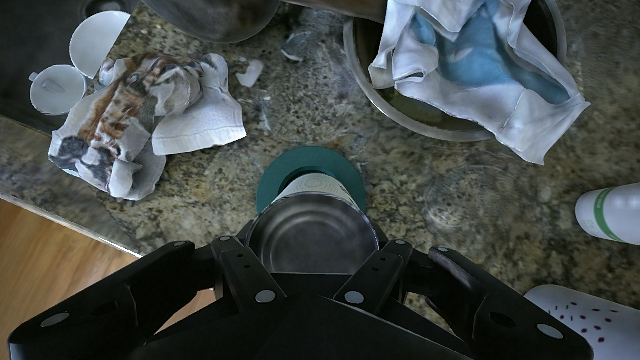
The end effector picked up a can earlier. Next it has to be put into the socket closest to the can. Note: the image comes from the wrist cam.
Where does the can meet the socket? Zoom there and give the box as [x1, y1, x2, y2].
[270, 130, 420, 280]
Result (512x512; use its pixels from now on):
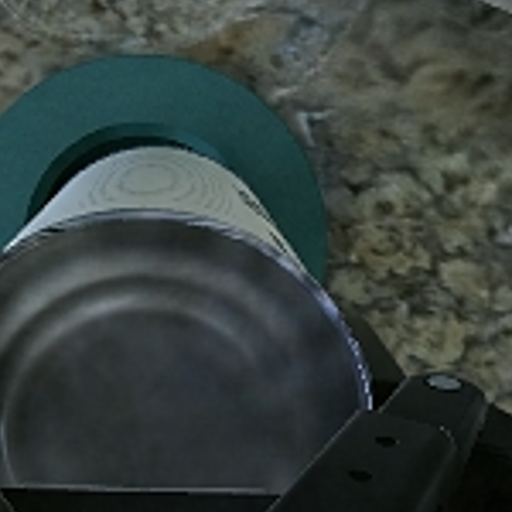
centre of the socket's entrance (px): [139, 235]
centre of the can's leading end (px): [156, 267]
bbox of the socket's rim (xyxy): [23, 121, 255, 353]
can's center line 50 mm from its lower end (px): [152, 319]
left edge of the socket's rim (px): [23, 235]
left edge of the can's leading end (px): [33, 266]
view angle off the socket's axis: 3.6°
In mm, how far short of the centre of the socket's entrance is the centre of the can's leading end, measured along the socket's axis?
Hard to tell when looking along the axis: about 8 to 34 mm. A side view would settle it.
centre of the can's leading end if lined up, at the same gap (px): [137, 231]
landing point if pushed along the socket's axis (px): [156, 267]
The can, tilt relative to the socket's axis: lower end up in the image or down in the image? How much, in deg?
up, 15.1°
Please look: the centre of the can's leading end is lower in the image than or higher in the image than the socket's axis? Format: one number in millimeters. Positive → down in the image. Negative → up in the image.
+10.7
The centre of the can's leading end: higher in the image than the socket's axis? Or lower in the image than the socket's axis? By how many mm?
lower, 10.7 mm
